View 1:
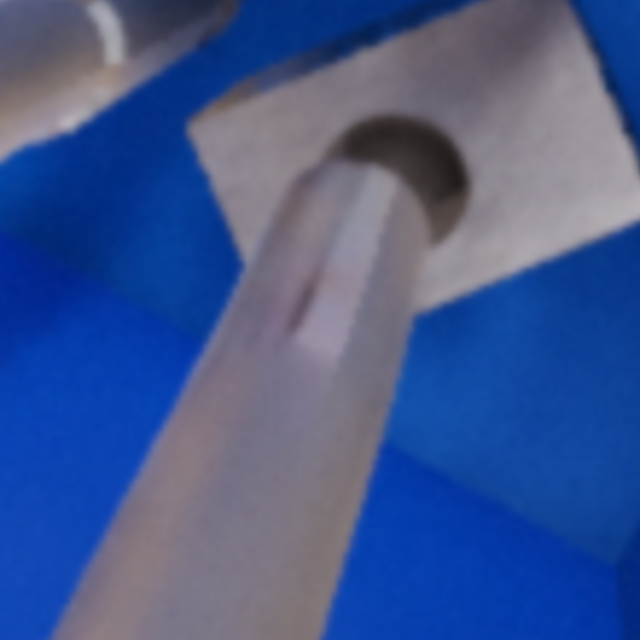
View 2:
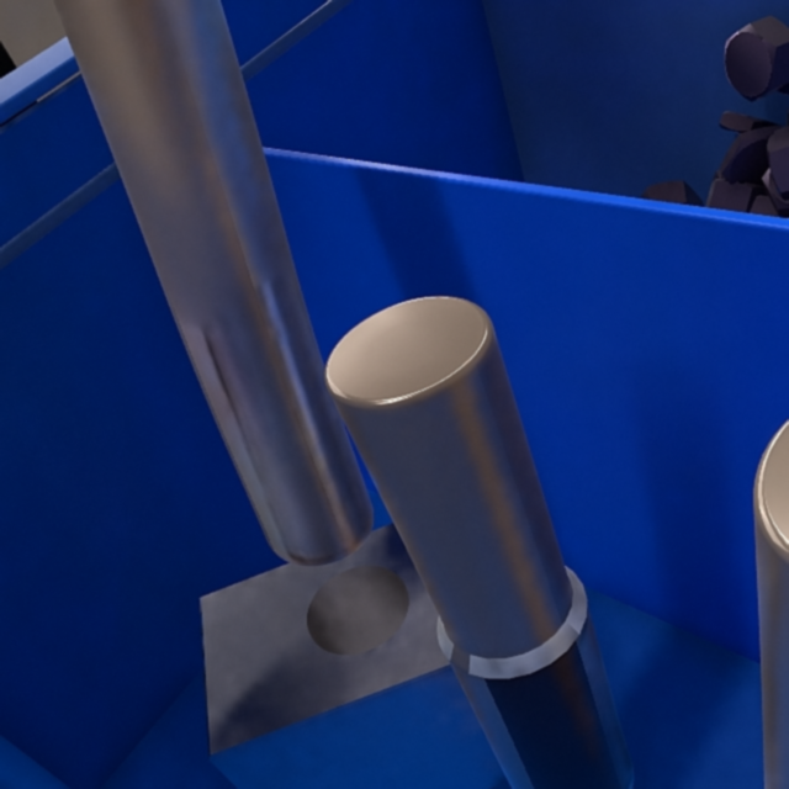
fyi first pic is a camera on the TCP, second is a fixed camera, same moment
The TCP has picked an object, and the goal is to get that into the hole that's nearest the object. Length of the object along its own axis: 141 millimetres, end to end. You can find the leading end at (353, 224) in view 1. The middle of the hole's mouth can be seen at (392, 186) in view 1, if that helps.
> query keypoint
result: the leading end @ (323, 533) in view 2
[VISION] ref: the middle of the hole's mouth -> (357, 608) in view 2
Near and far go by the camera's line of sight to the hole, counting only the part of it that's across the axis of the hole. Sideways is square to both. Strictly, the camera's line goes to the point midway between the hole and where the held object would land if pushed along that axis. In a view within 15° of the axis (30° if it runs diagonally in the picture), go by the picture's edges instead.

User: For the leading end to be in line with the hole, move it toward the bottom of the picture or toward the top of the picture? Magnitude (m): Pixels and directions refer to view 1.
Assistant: 0.0004 m down

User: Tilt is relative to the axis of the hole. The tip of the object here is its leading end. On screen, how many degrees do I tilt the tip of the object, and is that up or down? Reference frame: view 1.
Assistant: 11.2°, down

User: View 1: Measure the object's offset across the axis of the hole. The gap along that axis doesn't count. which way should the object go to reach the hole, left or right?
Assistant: right

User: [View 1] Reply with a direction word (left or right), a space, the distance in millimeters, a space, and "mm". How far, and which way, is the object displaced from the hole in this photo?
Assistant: left 2.4 mm
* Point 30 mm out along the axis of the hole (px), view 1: (367, 239)
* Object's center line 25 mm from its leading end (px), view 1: (313, 324)
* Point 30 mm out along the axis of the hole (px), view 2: (298, 511)
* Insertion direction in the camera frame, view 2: [0.30, 0.70, 0.65]
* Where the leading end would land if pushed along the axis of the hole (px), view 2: (368, 610)
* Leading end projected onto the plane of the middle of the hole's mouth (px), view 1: (374, 183)
